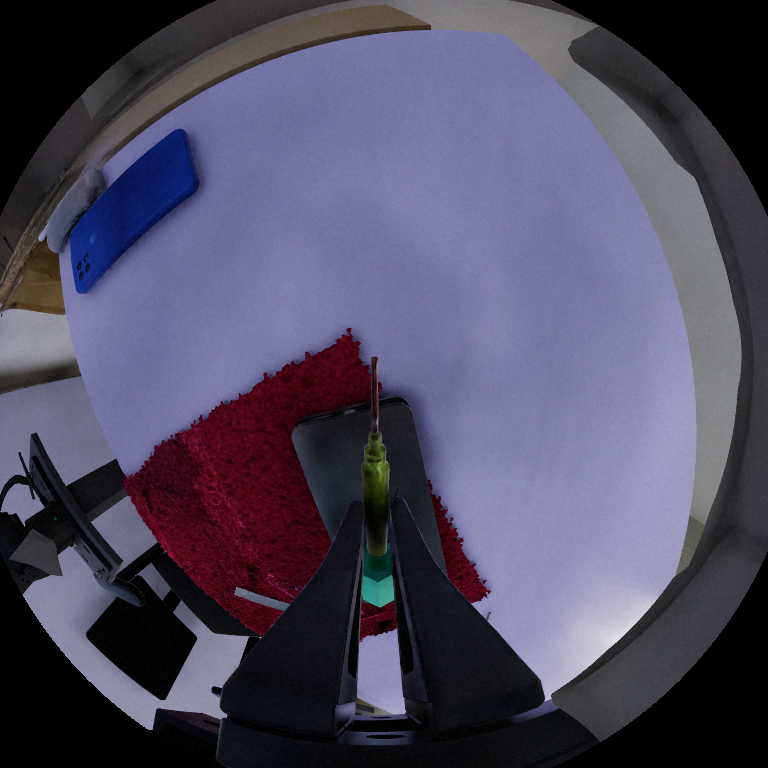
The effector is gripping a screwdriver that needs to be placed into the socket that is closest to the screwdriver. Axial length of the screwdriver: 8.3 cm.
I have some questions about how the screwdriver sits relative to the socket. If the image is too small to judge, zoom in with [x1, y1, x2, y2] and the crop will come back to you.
[320, 490, 420, 590]
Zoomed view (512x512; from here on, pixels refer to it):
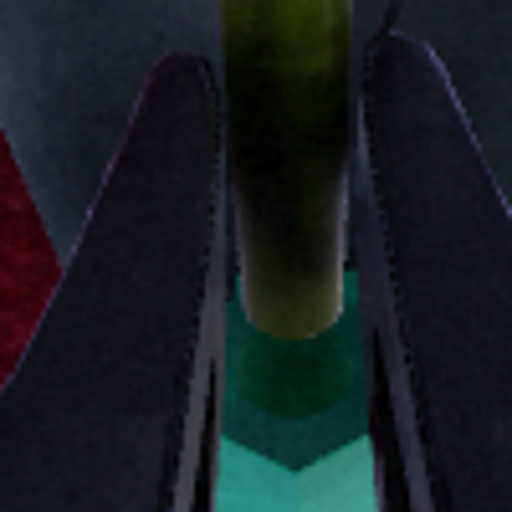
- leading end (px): (292, 303)
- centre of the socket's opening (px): (293, 368)
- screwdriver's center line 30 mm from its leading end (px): (287, 66)
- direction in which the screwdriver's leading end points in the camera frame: [0.00, 0.91, 0.41]
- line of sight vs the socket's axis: 25°
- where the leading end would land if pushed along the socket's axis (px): (296, 360)
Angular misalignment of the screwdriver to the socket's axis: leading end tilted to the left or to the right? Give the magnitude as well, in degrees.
left, 1°
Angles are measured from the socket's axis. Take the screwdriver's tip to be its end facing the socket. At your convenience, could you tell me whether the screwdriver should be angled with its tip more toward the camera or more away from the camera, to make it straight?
Away
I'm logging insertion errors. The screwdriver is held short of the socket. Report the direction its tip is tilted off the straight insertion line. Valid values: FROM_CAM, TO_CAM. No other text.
TO_CAM
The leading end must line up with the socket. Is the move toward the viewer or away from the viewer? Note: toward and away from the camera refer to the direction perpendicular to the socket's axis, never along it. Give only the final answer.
toward
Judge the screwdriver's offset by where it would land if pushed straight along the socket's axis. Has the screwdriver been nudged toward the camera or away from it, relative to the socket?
Away from it
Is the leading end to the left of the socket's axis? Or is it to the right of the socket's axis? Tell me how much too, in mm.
right, 0.3 mm
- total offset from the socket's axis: 0.8 mm
